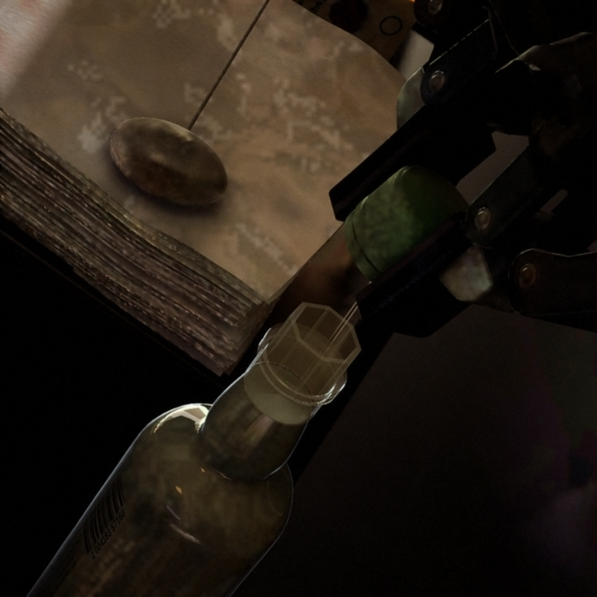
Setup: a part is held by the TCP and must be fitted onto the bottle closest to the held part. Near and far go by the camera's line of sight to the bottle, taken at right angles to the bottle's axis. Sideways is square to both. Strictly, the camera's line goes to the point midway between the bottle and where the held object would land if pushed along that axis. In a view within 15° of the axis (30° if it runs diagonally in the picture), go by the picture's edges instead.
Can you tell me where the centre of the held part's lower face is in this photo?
(383, 253)
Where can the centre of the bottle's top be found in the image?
(325, 332)
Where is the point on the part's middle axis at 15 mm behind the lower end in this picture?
(425, 218)
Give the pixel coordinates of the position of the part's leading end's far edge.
(401, 231)
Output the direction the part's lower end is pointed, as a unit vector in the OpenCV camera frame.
[-0.61, 0.53, 0.59]
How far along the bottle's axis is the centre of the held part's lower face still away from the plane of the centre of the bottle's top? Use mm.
33 mm
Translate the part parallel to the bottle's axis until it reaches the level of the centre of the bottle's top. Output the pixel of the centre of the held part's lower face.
(318, 339)
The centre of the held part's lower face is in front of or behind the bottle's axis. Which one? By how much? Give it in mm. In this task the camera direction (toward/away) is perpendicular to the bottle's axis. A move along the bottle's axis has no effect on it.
4 mm in front
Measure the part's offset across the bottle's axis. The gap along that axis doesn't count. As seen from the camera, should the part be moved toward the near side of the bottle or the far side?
far
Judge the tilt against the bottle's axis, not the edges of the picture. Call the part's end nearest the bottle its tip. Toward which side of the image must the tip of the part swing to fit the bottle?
Right
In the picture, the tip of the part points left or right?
left
